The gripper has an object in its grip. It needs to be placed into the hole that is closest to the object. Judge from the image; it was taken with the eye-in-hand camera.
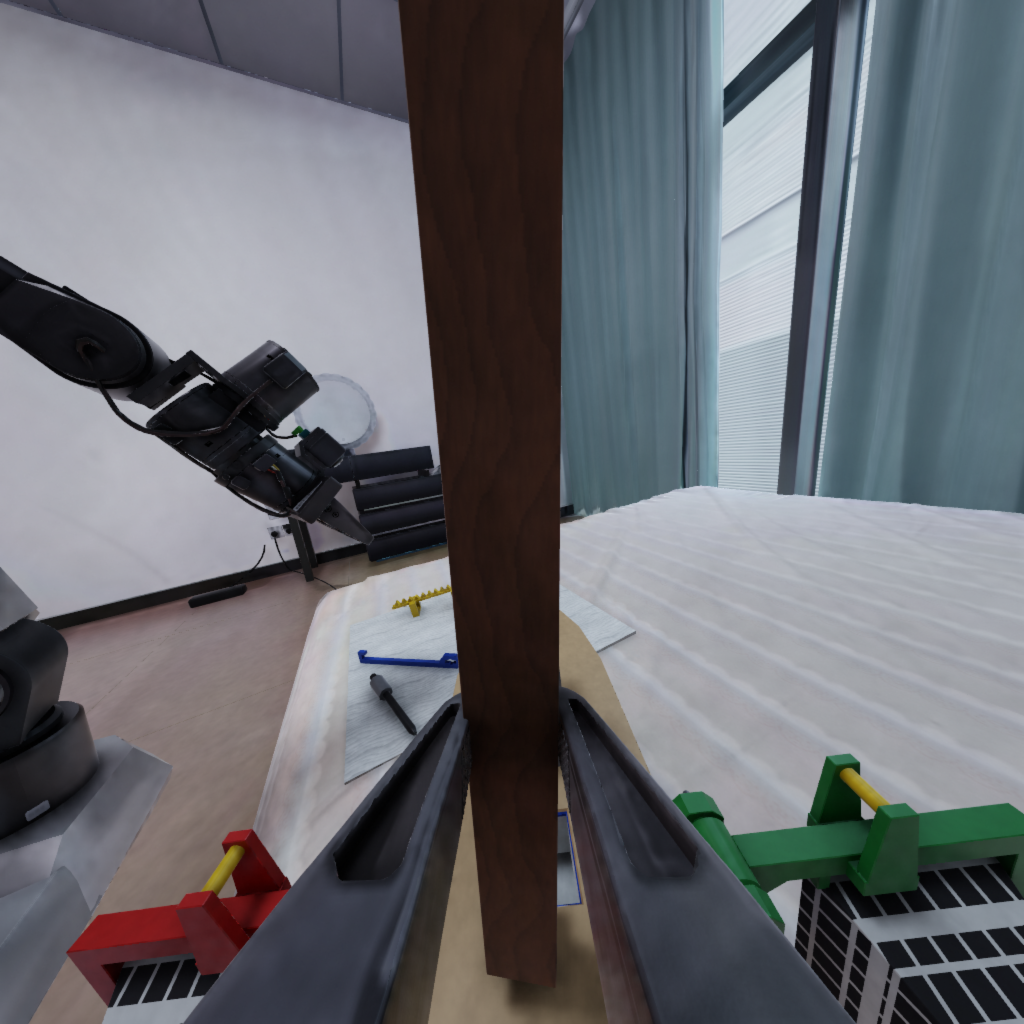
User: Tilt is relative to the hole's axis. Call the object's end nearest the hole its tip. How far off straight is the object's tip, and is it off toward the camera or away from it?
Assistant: 2.4°, away from the camera

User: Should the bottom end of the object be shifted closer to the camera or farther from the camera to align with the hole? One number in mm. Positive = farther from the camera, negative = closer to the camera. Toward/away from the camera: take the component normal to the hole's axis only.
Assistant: 24.2

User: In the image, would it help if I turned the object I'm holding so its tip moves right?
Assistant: Yes

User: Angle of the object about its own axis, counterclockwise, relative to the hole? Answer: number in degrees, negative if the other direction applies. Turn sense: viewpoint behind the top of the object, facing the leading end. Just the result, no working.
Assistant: -8.2

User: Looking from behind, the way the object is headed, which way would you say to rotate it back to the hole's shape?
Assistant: Counterclockwise.

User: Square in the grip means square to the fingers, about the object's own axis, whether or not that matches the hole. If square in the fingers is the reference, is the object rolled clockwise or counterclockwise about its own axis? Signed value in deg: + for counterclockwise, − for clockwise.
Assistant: -7.5
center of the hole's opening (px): (546, 853)
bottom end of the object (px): (524, 929)
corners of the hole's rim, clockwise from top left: (517, 814), (567, 808), (582, 903), (520, 910)
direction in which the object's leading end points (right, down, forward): [0.03, 0.97, 0.26]

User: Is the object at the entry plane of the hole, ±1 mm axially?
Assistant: no
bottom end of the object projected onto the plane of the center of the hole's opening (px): (528, 951)
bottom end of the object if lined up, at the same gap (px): (543, 834)
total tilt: 5.9°
